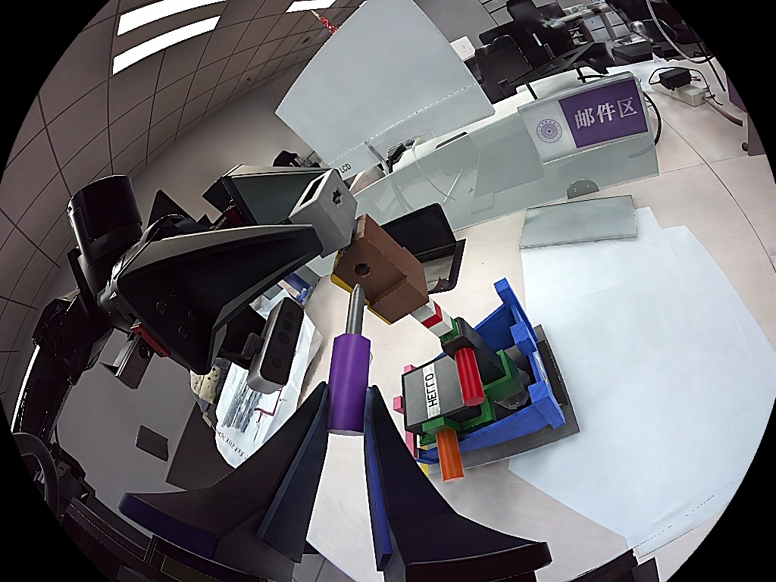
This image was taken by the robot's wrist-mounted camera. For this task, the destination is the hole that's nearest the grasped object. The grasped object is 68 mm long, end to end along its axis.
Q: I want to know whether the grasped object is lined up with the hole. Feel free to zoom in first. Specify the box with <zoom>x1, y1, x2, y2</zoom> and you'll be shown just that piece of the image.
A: <zoom>310, 240, 410, 340</zoom>
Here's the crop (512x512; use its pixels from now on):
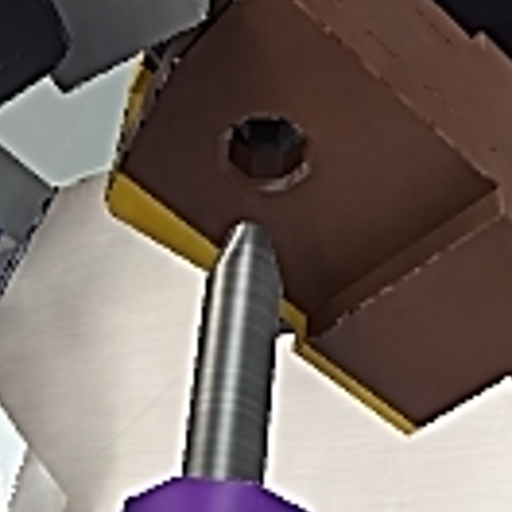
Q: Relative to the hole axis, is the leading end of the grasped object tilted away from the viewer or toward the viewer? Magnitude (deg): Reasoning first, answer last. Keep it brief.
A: If it were straight, the grasped object would be seen about 41° from end-on
It's seen about 52° from end-on
Its back end leans 52 - 41 = 11° away from the viewer, so its leading end points toward the viewer
=> 11° toward
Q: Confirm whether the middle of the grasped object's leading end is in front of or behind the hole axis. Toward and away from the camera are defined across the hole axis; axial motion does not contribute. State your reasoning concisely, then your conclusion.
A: Leading end at (249, 233), hole at (265, 153)
Gap along the axis ≈ 6.6 mm
Pushed straight in, it lands at (253, 188)
Its miss has a component of 36.5 px away from the viewer
Scale that way ≈ 8.15 px/mm
Offset = 36.5 / 8.15 = 4.5 mm
=> Behind
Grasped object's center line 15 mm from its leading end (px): (234, 367)
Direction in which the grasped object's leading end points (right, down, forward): [0.02, -0.79, 0.61]
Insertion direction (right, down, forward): [-0.02, -0.67, 0.74]
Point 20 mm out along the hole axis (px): (253, 298)
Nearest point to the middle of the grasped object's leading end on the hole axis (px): (261, 197)
